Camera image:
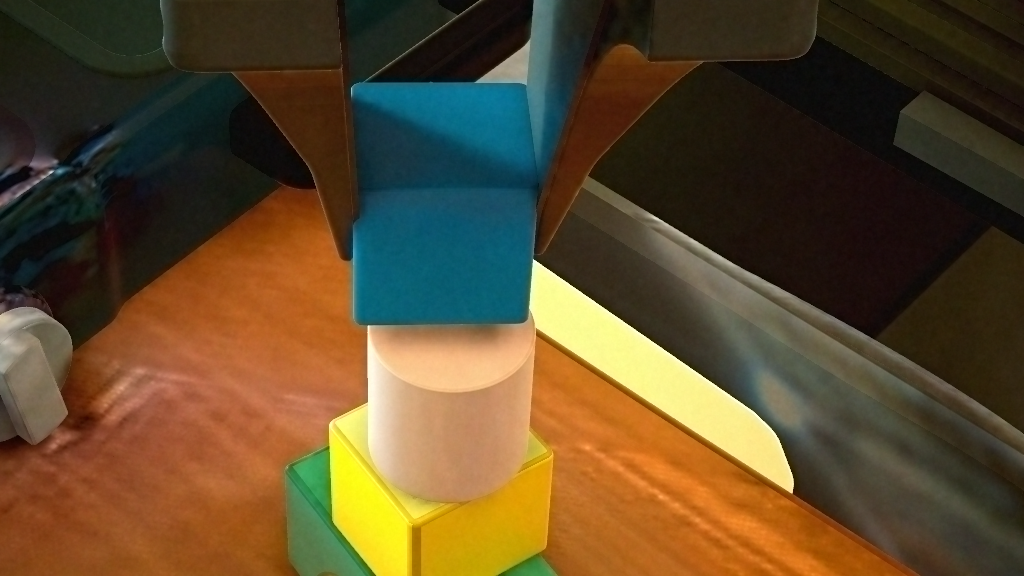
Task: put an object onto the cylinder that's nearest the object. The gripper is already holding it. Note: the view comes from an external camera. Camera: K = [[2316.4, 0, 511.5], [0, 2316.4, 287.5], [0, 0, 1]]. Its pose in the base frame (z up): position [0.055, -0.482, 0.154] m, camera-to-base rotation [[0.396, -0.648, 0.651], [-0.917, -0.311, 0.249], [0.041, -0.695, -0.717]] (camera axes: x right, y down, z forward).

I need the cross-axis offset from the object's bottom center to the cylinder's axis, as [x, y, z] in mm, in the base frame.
[-6.7, -5.7, 0.0]
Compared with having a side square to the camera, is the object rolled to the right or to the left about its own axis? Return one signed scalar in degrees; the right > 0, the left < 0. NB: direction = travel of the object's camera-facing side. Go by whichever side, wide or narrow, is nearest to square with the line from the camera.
3
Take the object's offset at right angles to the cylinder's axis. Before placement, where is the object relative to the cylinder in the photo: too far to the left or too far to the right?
It's too far to the left.
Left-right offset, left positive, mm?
3 mm
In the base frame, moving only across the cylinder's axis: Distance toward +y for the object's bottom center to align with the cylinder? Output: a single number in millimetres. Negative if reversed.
-6
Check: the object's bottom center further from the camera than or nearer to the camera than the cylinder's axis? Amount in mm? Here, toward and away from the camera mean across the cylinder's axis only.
8 mm further
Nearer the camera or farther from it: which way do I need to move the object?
Nearer the camera.
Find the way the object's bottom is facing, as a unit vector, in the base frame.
[-0.08, -0.03, -1.00]
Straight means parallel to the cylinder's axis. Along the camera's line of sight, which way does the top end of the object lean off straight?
Away from the camera
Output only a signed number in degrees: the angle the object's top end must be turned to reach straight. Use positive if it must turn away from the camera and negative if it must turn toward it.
-5
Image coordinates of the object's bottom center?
[438, 269]
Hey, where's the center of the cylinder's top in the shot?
[451, 327]
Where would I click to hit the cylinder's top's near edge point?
[450, 391]
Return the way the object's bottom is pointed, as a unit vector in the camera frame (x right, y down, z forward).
[-0.04, 0.75, 0.65]
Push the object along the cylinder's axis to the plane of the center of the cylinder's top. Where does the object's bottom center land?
[437, 291]
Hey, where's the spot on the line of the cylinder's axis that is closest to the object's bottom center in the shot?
[452, 305]
